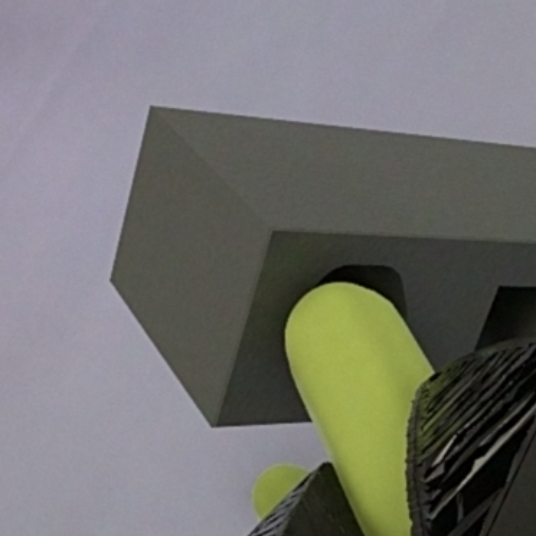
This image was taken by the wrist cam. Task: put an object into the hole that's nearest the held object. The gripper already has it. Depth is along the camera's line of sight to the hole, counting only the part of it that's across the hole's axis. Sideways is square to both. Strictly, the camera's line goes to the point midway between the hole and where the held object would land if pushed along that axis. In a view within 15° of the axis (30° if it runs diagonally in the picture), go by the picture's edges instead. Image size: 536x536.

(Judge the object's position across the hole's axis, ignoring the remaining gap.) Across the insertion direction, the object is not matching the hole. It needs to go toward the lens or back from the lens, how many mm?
Back from the lens, 8 mm.
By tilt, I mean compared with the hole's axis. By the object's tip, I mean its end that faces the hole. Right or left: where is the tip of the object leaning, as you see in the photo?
right
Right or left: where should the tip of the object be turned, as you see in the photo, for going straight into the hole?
left
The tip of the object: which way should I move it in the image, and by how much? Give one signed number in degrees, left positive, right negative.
11°
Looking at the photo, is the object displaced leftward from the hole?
Yes
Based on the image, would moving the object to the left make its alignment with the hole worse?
Yes
